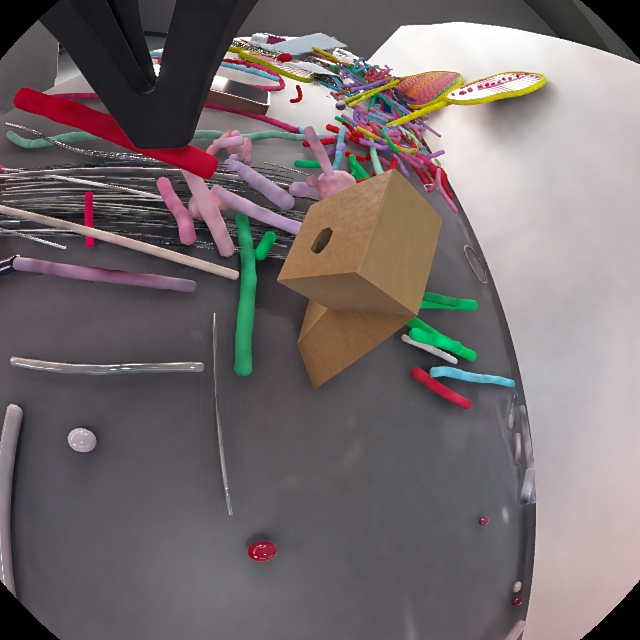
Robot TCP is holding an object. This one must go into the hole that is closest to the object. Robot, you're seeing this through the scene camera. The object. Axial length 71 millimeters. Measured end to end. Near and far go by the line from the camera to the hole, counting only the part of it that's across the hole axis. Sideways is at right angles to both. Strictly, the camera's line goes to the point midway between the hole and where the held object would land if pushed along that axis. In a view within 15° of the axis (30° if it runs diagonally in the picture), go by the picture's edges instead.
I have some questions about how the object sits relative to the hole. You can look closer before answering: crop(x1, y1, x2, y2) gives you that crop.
crop(100, 90, 350, 340)
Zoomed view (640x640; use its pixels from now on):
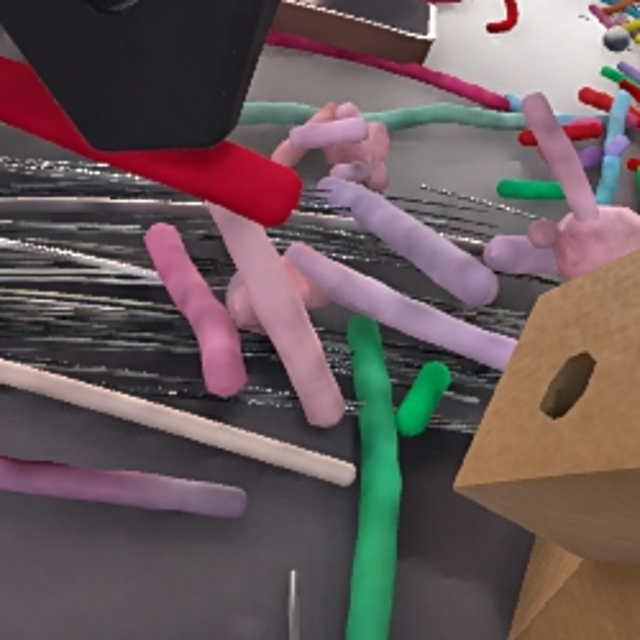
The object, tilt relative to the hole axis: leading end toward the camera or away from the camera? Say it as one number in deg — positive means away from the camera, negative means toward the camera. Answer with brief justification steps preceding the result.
Leading end at [297, 206]
30 mm back along its center line: [44, 97]
If it were straight, that would be at [50, 78]
The difference has a component of 3.4 px away from the camera
At about 3.46 px/mm, that's 3.4 / 3.46 = 1.0 mm
Its tail end leans asin(1.0 / 30) = 2° that way, so its leading end points toward the camera
=> -2
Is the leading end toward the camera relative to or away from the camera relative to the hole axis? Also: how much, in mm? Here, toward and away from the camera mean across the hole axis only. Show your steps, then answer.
Leading end at [297, 206], hole at [566, 386]
Gap along the axis ≈ 34.5 mm
Pushed straight in, it lands at [567, 374]
Its miss has a component of 5.8 px away from the camera
Scale that way ≈ 3.64 px/mm
Offset = 5.8 / 3.64 = 1.6 mm
=> Away, 1.6 mm
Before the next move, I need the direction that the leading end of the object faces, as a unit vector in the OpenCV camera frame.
[0.80, 0.34, 0.48]
